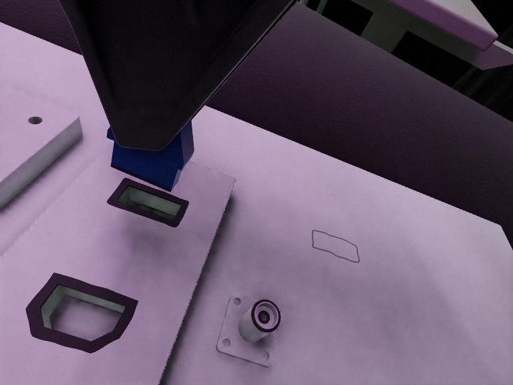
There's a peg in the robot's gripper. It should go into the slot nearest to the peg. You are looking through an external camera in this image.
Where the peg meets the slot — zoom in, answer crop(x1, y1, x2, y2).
crop(80, 110, 220, 250)
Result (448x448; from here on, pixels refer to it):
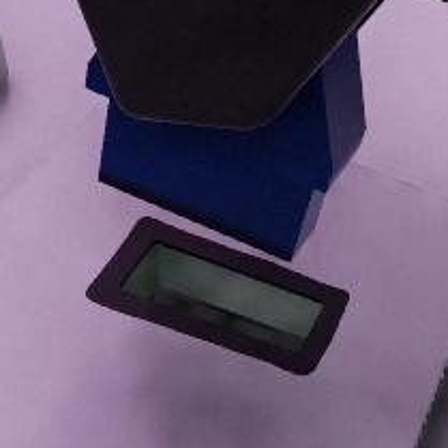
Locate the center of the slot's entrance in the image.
(225, 294)
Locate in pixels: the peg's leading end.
(210, 205)
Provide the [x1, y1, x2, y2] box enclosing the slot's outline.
[116, 237, 326, 354]
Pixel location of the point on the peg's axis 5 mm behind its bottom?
(220, 163)
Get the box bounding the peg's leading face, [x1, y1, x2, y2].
[96, 149, 314, 263]
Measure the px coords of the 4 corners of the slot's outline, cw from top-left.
(154, 237), (326, 301), (298, 354), (116, 288)
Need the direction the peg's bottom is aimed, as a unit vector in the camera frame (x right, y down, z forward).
[-0.41, 0.73, 0.55]
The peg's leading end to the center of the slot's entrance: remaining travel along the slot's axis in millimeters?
13 mm
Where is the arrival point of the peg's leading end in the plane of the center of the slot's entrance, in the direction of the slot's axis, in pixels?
(211, 287)
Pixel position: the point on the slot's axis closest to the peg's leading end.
(226, 213)
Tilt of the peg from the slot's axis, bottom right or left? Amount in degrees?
left, 10 degrees
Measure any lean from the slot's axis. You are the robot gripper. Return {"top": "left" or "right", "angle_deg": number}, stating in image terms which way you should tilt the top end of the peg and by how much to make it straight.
{"top": "left", "angle_deg": 10}
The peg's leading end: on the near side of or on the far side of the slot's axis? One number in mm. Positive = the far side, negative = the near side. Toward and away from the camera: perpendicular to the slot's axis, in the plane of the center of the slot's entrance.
1
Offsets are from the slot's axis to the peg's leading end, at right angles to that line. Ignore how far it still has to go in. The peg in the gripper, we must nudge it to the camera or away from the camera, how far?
To the camera, 1 mm.
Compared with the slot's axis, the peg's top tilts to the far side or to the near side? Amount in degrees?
far side, 11 degrees
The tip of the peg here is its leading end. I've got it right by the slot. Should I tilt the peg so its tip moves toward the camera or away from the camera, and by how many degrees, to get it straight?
Tip away from the camera, 11°
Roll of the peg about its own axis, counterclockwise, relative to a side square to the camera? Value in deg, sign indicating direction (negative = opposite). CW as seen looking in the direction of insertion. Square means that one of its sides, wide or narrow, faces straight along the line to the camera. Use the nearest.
-18
